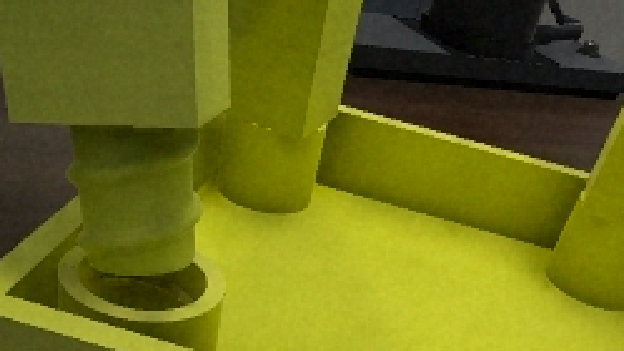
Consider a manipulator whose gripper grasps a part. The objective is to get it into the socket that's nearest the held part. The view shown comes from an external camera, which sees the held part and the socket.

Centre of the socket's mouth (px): (143, 275)
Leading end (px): (141, 259)
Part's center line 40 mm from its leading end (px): (121, 13)
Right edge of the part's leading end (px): (196, 258)
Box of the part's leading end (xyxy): [87, 244, 195, 276]
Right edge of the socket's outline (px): (207, 282)
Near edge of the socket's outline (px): (141, 310)
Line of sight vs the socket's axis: 60°
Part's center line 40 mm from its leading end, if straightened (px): (155, 24)
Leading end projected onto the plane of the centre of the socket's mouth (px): (140, 276)

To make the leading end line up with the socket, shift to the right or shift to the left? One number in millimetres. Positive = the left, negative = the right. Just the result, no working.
-1

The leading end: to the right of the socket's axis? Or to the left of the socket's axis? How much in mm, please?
Left, 1 mm

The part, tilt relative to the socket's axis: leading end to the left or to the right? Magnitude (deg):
Right, 8°

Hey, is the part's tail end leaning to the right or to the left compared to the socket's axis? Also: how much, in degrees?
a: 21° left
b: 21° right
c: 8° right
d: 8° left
d

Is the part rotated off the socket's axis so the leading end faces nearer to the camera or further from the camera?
Nearer

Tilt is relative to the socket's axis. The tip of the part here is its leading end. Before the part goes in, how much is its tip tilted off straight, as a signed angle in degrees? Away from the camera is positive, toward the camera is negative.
-12°
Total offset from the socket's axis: 1 mm
